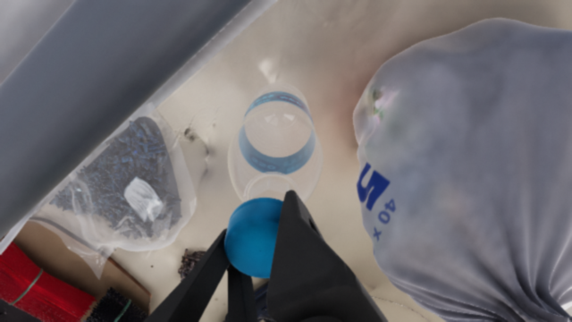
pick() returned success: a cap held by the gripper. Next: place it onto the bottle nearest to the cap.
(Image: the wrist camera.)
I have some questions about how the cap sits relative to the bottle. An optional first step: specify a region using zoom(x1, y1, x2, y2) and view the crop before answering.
zoom(210, 160, 330, 280)
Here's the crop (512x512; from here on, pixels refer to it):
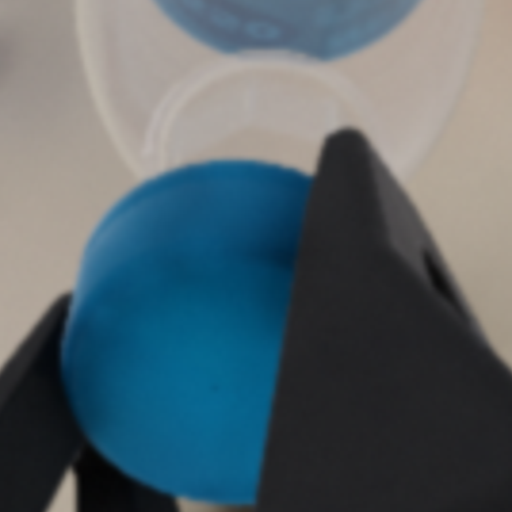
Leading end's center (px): (239, 291)
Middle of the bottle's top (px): (264, 220)
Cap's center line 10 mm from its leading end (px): (232, 356)
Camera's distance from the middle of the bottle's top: 17.4 cm
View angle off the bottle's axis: 29°
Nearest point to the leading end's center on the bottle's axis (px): (257, 312)
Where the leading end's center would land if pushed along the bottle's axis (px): (247, 200)
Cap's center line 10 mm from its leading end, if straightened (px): (233, 347)

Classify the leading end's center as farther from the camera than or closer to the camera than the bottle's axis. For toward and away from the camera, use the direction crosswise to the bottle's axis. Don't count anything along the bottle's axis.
Closer

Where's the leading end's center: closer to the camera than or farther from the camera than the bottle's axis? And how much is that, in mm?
Closer, 2.3 mm

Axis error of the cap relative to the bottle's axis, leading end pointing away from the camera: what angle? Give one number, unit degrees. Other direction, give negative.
-6

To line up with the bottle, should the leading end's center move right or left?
Right

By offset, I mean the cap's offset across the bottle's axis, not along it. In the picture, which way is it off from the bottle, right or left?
left

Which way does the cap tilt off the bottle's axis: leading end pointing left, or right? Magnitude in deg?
0°
